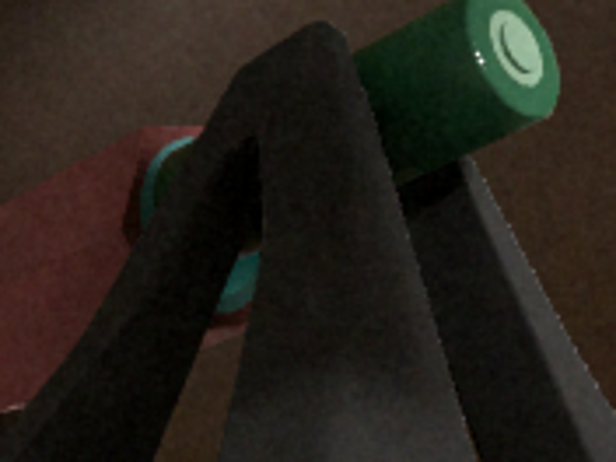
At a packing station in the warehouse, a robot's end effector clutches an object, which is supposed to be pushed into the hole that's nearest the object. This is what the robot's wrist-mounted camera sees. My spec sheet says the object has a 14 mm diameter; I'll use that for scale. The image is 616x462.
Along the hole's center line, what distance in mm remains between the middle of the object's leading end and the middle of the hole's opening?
2.1 mm
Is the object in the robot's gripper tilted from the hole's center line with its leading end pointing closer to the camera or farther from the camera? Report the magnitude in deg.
Closer, 1 degree
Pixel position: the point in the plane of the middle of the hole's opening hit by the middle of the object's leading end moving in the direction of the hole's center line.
[185, 213]
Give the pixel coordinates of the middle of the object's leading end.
[196, 208]
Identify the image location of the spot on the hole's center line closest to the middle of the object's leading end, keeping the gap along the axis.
[219, 217]
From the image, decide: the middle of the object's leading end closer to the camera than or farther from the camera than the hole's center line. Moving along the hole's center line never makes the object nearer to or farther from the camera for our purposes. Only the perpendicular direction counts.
Closer
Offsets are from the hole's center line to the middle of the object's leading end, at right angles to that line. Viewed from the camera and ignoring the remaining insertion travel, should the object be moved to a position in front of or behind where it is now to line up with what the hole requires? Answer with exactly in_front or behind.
behind
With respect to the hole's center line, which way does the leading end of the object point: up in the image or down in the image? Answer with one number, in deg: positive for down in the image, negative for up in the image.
0
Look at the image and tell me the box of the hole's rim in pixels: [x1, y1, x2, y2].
[153, 153, 260, 296]
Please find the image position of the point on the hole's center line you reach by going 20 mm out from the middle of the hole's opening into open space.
[322, 168]
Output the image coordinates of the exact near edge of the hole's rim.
[159, 246]
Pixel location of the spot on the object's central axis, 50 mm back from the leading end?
[521, 45]
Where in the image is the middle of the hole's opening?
[207, 222]
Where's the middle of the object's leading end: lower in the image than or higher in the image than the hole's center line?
Higher
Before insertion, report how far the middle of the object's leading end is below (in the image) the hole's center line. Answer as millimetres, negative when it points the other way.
-2.0
